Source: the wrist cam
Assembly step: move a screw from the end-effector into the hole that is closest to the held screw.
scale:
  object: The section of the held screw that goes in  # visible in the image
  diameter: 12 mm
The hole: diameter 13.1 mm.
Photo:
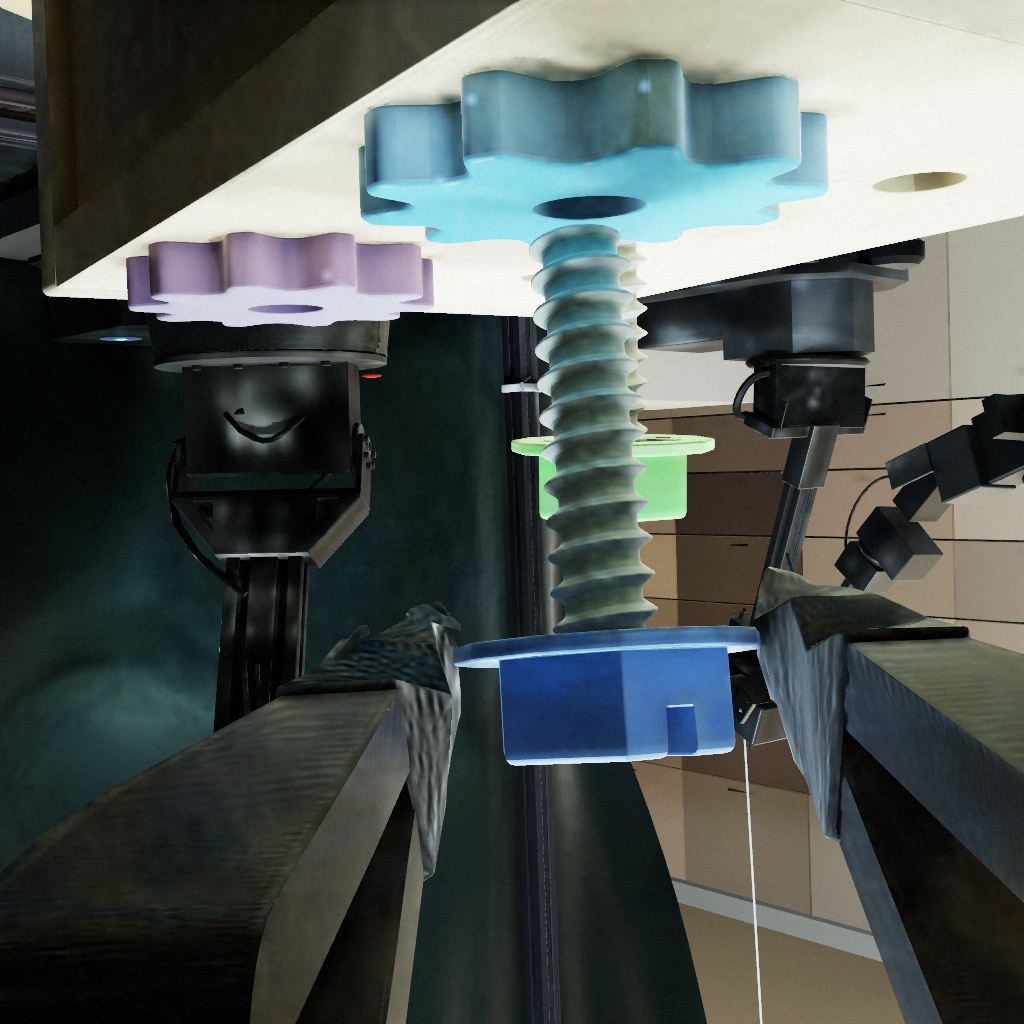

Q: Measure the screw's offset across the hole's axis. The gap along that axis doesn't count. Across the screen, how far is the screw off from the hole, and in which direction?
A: 1.8 mm to the left
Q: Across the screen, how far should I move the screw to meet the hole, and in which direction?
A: 1.8 mm to the right
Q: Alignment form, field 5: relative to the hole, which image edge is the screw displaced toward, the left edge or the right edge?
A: Left edge
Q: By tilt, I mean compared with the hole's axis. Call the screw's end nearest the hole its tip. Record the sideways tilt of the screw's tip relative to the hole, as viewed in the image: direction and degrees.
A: Left, 2°
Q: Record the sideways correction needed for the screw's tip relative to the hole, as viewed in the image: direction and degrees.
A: Right, 2°
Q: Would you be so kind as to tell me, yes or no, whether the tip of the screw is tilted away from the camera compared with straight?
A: Yes
